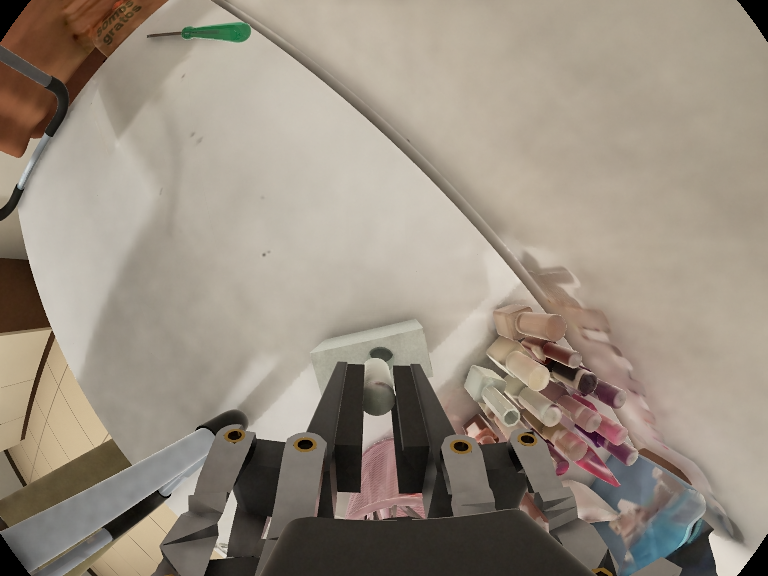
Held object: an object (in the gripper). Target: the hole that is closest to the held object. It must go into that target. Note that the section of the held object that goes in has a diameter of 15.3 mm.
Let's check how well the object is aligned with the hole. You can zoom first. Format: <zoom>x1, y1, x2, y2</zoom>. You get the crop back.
<zoom>340, 310, 440, 410</zoom>
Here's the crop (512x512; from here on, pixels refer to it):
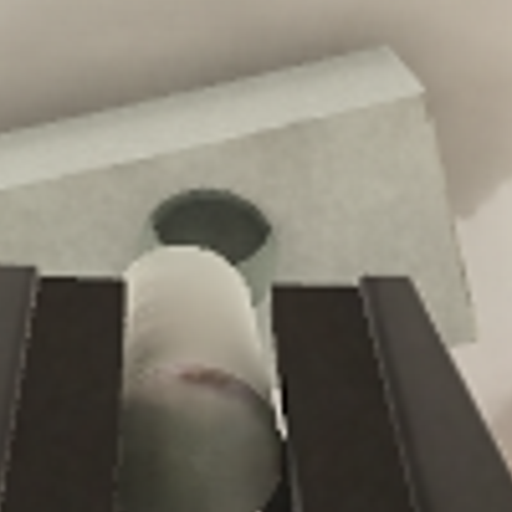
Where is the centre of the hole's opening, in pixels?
(207, 257)
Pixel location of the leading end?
(181, 310)
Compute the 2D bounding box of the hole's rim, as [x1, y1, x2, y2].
[135, 188, 278, 324]
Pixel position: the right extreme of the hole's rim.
(279, 257)
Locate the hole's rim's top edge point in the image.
(207, 186)
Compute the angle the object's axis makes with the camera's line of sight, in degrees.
14 deg
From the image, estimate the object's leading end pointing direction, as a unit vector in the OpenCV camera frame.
[-0.06, 0.02, 1.00]
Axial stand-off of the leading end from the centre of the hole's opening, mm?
Unclear when looking along the axis: roughly 7 to 27 mm. A side view would help.
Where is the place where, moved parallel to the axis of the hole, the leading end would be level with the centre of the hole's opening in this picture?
(189, 258)
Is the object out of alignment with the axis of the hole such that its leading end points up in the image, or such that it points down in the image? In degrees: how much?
Down, 1 deg
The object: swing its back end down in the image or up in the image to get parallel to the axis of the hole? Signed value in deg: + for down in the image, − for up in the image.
1
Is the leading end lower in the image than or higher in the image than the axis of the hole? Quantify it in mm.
Lower, 0.2 mm
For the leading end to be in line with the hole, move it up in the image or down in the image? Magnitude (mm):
Up, 0.2 mm
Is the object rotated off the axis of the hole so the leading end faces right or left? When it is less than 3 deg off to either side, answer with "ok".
Left
